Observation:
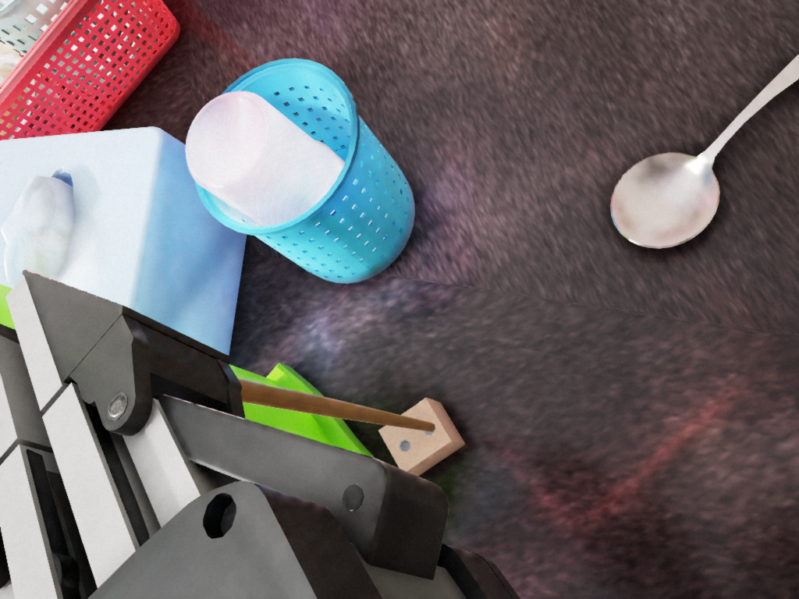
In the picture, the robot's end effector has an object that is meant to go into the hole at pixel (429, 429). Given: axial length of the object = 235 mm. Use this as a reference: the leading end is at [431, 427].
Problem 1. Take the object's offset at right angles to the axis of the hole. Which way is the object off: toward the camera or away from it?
Toward the camera, 8.3 mm.
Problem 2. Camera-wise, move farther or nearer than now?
Farther
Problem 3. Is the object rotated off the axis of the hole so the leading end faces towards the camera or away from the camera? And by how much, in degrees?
0.2 deg towards
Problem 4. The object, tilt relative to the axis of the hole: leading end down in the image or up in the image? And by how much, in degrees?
1.1 deg up
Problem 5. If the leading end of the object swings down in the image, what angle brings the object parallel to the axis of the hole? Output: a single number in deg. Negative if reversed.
1.1
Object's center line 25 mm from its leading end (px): [412, 423]
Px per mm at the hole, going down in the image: 2.0
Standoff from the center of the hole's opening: 21.1 mm
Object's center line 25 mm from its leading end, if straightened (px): [413, 422]
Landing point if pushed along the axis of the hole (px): [444, 430]
